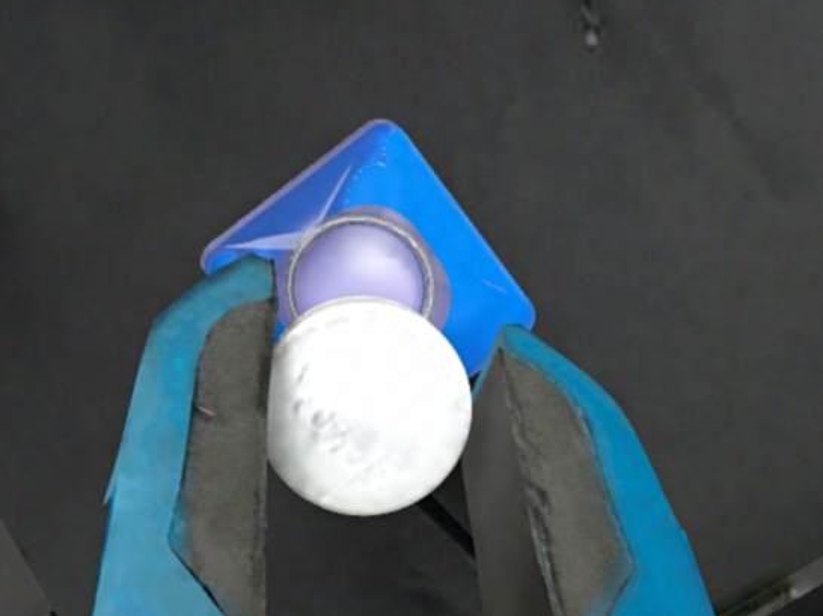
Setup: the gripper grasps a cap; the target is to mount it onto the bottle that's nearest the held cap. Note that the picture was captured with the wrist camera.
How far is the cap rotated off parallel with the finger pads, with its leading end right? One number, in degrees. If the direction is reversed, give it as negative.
5
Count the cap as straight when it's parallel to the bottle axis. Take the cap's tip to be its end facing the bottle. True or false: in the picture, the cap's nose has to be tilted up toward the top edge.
True
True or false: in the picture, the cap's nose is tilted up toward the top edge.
False
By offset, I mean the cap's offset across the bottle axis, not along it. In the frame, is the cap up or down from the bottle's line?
It's down from the line in the frame.
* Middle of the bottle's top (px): [360, 289]
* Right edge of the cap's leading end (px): [459, 395]
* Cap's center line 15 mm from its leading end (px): [361, 405]
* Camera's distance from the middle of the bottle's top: 19.4 cm
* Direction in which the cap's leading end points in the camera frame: [0.03, -0.10, 0.99]
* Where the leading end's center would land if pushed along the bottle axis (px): [358, 380]
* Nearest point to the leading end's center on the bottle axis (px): [362, 293]
